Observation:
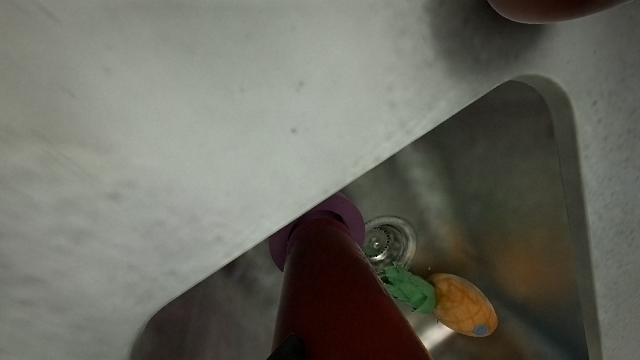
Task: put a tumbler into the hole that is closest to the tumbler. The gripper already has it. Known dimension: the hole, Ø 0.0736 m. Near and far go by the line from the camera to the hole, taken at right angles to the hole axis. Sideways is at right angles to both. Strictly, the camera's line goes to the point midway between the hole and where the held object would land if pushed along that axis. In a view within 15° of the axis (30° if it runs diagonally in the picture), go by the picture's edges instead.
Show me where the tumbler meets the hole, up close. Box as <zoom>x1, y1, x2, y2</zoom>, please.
<zoom>210, 140, 430, 360</zoom>
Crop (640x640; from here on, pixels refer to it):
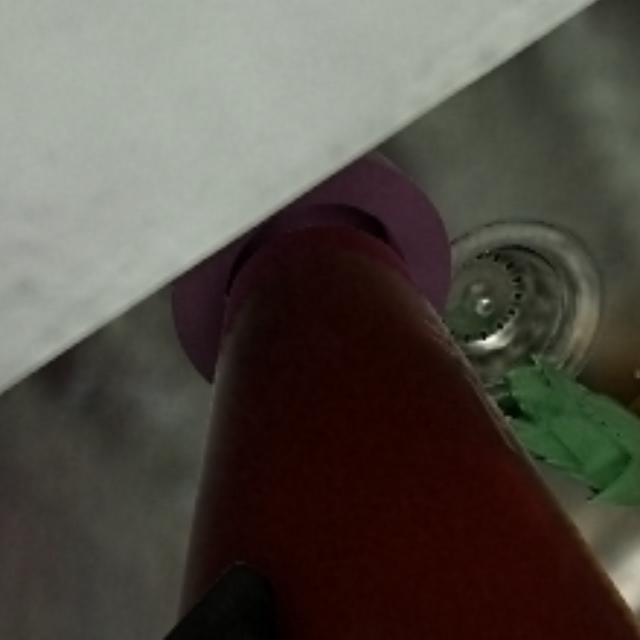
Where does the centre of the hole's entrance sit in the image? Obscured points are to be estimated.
(319, 290)
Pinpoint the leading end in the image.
(321, 307)
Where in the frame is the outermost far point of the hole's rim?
(349, 361)
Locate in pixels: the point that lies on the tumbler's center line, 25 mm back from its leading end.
(330, 353)
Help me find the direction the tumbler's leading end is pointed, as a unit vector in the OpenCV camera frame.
[-0.13, -0.28, 0.95]
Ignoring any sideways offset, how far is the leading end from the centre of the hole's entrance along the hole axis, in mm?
17 mm
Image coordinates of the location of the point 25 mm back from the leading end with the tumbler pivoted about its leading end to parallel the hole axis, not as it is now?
(338, 349)
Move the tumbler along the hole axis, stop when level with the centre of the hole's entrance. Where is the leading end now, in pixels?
(311, 284)
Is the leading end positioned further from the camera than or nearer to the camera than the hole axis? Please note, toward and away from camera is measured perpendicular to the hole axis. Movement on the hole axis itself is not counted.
Nearer
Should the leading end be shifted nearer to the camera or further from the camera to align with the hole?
Further
